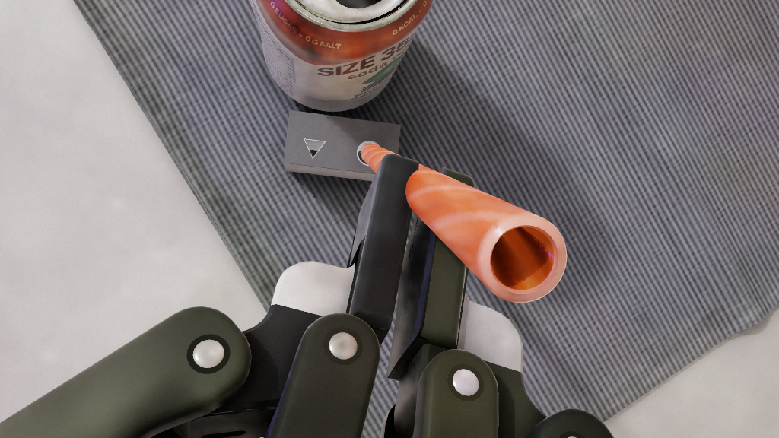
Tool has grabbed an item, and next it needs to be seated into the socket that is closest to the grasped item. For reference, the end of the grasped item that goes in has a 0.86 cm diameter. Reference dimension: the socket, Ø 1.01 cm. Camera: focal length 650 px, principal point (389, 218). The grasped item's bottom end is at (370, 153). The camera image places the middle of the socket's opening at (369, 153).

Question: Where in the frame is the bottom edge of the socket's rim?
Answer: (369, 164)

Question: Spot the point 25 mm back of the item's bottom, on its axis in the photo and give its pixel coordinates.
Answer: (374, 155)

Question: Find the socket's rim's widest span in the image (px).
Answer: 23 px

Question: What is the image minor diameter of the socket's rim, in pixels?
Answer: 23 px

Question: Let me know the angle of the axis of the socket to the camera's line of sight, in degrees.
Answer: 9°

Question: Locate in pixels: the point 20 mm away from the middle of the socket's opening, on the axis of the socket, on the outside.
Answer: (374, 147)

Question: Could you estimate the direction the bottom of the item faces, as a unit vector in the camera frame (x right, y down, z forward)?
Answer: [-0.09, -0.14, 0.99]

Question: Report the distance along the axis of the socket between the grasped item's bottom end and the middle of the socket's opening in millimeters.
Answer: Can't tell exactly from nearly end-on: roughly 0 to 24 mm. A look from the side would help.

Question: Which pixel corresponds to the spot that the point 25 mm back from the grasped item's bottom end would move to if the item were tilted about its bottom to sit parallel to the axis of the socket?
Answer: (376, 146)

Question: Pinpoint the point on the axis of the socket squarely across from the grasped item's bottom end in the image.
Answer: (369, 152)

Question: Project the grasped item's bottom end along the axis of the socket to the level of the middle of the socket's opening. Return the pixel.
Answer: (369, 153)

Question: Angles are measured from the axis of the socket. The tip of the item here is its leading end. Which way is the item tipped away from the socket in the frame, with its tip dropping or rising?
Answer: rising

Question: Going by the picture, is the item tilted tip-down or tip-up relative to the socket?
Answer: tip-up

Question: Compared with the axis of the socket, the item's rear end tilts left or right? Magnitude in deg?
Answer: left, 2°

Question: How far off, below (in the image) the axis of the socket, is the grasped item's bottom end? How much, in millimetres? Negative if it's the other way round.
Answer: 0

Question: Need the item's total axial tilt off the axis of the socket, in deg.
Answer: 9°
